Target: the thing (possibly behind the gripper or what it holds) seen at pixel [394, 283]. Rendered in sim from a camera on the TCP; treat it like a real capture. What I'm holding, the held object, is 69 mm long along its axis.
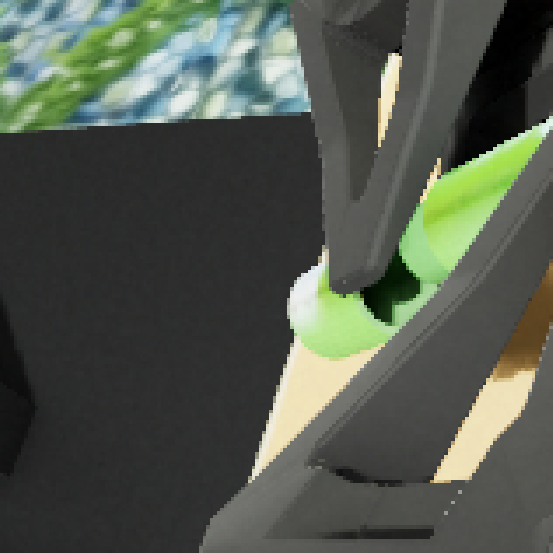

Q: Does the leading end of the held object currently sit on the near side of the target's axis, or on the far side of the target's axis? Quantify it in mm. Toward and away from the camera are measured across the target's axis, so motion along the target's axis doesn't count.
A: Far side, 2 mm
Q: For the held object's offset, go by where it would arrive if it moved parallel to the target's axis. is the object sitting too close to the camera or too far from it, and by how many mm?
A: too far from the camera, 2 mm
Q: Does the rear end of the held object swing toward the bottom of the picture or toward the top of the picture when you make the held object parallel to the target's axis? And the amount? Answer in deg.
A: Up, 1 deg
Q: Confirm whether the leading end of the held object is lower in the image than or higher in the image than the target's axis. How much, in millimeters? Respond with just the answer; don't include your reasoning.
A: Higher, 3 mm
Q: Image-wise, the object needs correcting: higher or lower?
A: Lower
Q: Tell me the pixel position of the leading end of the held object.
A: (433, 243)
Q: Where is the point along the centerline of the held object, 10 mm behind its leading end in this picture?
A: (468, 227)
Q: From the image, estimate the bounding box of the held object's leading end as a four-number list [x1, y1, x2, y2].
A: [397, 203, 466, 284]
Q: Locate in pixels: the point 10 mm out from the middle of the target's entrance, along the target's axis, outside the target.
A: (425, 269)
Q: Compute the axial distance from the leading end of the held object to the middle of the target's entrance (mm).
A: 12 mm
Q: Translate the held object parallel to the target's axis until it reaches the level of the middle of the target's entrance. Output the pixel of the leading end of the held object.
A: (395, 261)
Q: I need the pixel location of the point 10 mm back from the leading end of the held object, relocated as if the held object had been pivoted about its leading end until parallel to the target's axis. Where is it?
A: (467, 226)
